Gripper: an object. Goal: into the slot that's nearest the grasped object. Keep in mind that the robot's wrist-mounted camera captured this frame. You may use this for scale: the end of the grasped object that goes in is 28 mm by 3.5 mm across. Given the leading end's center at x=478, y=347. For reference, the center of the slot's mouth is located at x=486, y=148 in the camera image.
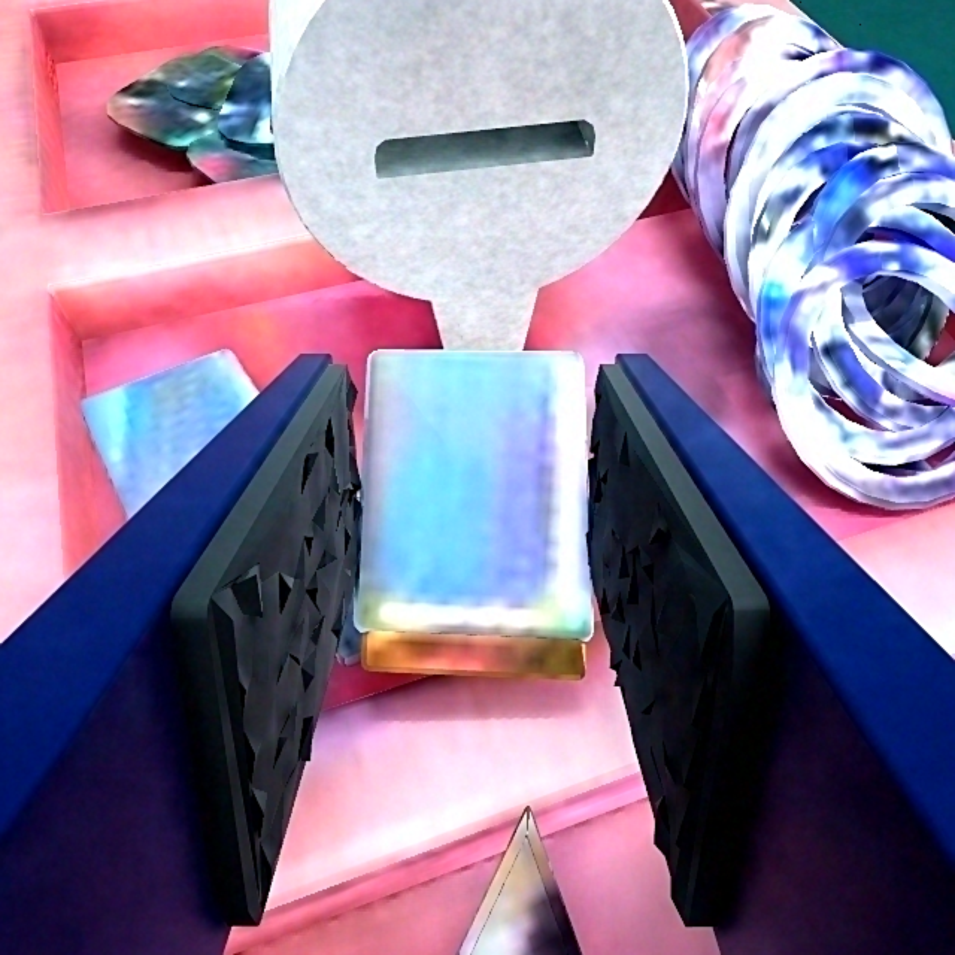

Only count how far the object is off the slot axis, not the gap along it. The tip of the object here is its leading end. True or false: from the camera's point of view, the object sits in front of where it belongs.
False
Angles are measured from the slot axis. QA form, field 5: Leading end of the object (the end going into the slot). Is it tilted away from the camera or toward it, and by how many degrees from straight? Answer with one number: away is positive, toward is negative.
-19°
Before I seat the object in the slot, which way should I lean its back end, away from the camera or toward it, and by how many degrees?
Toward the camera, by 19 degrees.
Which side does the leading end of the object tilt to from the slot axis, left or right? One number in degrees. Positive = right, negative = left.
13
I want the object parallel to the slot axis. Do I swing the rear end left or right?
right
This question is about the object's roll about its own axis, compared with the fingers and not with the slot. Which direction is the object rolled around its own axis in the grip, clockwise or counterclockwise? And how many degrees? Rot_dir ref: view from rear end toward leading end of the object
clockwise, 7°
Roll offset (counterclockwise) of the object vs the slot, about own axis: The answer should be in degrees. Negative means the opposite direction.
-5
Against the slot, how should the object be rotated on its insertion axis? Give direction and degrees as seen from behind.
Anticlockwise 5°
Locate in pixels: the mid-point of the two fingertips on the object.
x=473, y=465
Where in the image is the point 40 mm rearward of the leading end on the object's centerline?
x=477, y=672
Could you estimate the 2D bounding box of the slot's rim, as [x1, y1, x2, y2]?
[375, 121, 595, 177]
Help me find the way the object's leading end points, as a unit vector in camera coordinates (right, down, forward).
[0.00, -0.97, 0.23]
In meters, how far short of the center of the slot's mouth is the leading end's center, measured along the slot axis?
0.026 m
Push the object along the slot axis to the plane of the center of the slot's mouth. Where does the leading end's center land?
x=449, y=220
